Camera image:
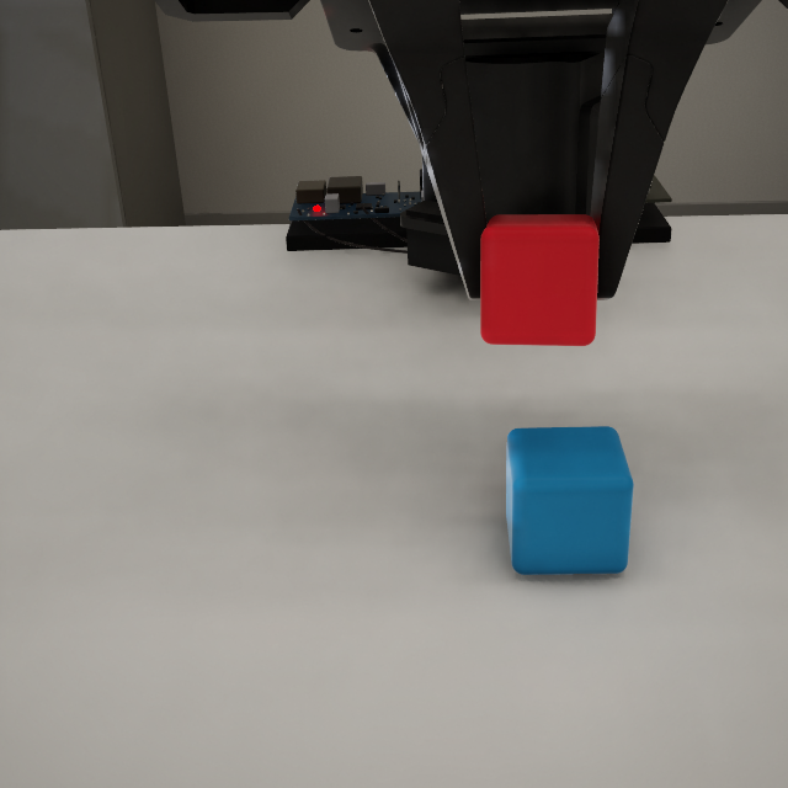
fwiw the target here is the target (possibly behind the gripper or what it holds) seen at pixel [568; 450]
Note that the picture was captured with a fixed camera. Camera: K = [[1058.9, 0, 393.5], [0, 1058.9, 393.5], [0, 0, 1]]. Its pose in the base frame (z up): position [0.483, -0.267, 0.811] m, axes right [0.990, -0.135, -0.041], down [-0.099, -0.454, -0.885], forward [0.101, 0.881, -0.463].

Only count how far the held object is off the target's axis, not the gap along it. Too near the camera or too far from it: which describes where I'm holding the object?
Too far from it.
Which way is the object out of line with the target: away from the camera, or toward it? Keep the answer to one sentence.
It is out of line away from the camera.
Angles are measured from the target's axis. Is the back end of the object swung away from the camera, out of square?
Yes
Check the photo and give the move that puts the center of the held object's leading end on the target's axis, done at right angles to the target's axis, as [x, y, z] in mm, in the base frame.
[3.6, -14.5, 0.0]
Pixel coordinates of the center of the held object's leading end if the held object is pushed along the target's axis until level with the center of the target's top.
[536, 421]
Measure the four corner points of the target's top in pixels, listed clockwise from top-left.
[508, 425], [615, 422], [633, 478], [516, 480]
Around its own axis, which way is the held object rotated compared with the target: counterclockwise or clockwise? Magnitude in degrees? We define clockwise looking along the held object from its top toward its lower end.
clockwise, 7°
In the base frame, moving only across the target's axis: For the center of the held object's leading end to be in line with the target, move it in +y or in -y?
-y
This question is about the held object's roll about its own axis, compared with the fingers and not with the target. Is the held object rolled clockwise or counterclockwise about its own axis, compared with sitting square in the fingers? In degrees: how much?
clockwise, 6°
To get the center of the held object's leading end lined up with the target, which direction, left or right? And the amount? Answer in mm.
right, 7.5 mm
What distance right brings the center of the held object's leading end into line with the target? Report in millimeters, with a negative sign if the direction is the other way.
7.5
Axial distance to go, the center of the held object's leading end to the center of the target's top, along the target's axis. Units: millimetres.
22.9 mm
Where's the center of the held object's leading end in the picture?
[538, 334]
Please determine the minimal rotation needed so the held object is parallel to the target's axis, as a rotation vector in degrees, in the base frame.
[11, -3, 0]
